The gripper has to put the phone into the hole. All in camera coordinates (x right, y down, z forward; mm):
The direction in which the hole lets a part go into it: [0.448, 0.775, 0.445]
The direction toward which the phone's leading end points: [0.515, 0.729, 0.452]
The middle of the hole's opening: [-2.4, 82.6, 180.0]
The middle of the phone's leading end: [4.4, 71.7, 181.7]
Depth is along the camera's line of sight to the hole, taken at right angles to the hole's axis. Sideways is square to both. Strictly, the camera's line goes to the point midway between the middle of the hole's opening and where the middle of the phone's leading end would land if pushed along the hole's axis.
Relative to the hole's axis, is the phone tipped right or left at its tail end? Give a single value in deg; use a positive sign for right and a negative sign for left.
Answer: -5
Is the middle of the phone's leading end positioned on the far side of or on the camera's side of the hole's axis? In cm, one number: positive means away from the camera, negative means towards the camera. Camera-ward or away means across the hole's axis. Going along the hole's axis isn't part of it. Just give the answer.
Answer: 0.1
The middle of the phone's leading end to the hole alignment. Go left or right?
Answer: left
